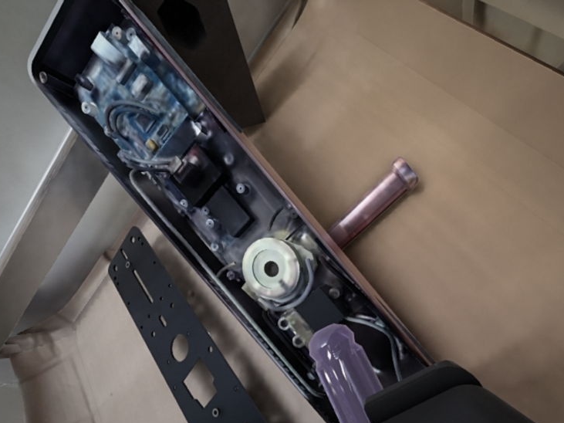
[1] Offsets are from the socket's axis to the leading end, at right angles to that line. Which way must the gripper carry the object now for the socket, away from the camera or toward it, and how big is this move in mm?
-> Away from the camera, 2.6 mm.

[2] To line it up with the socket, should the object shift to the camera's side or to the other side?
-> the other side

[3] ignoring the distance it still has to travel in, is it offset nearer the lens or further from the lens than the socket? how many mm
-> nearer the lens, 2.6 mm

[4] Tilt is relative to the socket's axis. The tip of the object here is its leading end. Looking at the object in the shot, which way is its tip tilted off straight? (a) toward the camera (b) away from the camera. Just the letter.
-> a
